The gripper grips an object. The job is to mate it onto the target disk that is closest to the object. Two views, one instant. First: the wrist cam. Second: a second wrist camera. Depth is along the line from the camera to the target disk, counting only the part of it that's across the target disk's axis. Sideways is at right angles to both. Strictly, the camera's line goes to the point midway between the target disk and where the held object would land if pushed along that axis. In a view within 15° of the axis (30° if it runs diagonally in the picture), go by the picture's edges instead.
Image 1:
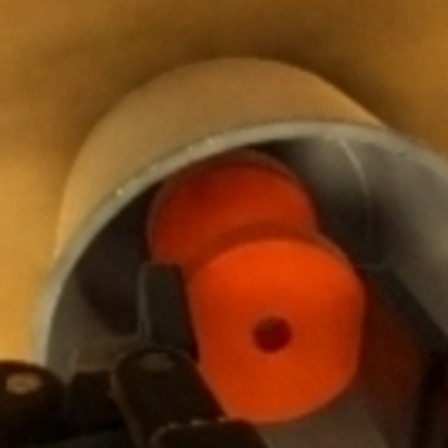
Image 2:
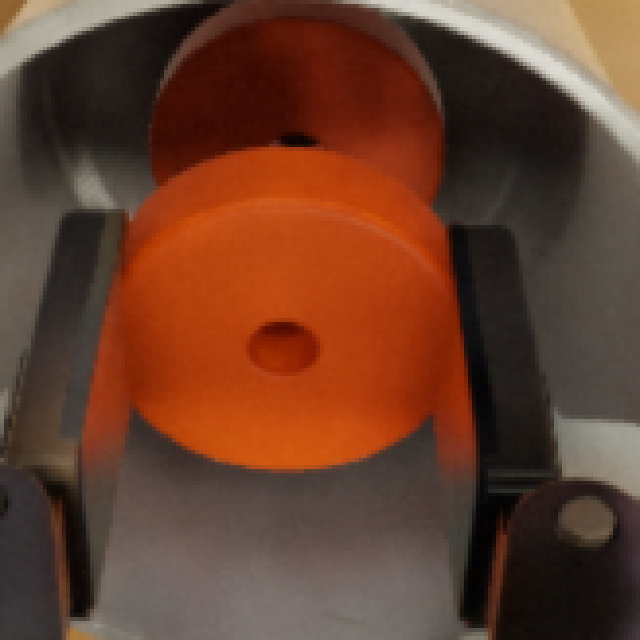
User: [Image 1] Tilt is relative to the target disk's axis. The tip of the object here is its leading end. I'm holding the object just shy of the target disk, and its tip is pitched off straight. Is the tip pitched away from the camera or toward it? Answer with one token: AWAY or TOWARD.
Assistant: AWAY

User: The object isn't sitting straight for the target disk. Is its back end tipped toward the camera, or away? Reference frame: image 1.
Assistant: Toward
